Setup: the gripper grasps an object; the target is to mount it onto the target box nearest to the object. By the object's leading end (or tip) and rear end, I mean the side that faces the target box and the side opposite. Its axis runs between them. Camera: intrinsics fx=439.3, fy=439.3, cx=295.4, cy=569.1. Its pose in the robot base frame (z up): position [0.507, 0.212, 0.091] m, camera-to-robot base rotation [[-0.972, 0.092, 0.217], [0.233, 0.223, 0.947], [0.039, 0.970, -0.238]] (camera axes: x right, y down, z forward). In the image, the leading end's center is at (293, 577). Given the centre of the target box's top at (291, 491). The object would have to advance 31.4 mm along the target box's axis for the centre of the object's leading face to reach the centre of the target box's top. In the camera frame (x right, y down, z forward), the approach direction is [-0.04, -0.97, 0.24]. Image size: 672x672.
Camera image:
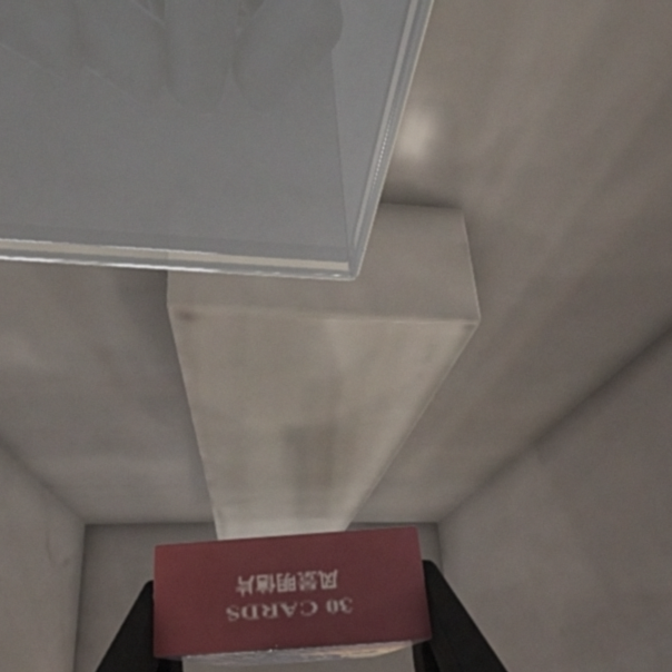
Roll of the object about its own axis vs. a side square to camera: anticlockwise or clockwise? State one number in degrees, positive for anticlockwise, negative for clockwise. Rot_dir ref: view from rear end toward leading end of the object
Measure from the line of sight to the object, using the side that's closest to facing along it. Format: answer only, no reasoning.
+2
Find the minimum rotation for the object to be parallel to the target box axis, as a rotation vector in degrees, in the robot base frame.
[0, 1, 0]
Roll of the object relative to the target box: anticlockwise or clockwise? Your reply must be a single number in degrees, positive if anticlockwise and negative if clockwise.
+8
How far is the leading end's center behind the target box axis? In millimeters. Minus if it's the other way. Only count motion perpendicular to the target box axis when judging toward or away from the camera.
-10
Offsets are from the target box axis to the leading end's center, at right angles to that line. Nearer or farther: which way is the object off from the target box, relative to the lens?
Nearer
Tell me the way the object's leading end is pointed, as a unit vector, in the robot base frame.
[0.02, 0.00, -1.00]
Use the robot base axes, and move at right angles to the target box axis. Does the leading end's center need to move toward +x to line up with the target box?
yes
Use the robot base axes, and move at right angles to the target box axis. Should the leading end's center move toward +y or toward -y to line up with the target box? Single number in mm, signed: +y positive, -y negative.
+10
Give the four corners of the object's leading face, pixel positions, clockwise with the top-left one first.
(152, 541), (417, 522), (368, 596), (228, 605)
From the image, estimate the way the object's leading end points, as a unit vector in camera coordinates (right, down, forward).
[-0.06, -0.97, 0.24]
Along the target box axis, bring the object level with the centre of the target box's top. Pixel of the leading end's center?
(289, 478)
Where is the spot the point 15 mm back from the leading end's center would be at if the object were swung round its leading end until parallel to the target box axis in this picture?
(295, 628)
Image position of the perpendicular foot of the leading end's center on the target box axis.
(295, 584)
